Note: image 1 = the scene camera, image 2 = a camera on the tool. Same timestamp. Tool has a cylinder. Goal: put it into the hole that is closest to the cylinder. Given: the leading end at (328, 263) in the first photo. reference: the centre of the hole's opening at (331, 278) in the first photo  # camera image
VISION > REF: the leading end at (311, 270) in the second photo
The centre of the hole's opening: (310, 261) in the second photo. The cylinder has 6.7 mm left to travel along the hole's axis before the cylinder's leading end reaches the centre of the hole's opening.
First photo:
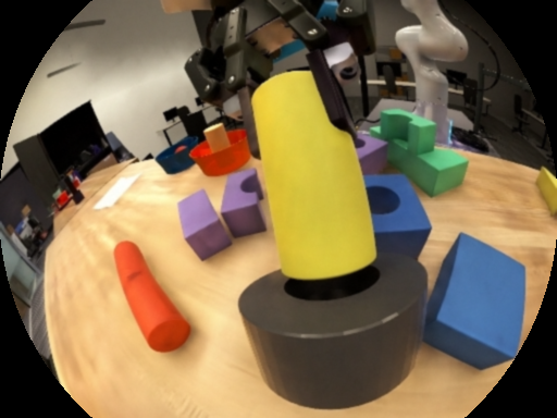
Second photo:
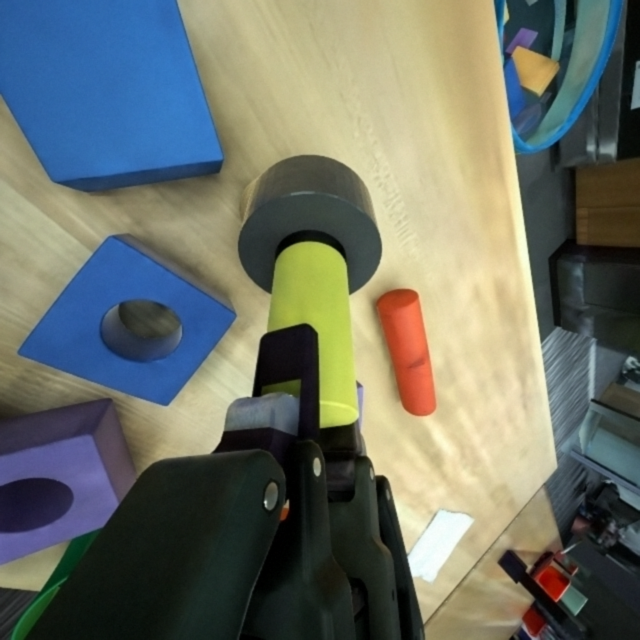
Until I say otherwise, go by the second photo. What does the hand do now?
It's lined up and straight, so guide it straight in.
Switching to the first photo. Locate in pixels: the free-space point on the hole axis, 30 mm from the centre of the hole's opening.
(319, 206)
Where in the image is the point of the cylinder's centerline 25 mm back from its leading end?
(317, 202)
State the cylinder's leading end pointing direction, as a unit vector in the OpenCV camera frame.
[0.19, 0.98, -0.06]
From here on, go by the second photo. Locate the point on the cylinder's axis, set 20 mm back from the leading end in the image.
(310, 299)
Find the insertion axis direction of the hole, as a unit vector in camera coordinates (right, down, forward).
[-0.02, -0.82, 0.57]
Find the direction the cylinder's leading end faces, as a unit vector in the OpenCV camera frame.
[-0.01, -0.83, 0.55]
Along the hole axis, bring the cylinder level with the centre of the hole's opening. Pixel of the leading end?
(311, 261)
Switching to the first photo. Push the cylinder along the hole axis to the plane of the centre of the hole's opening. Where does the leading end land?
(331, 278)
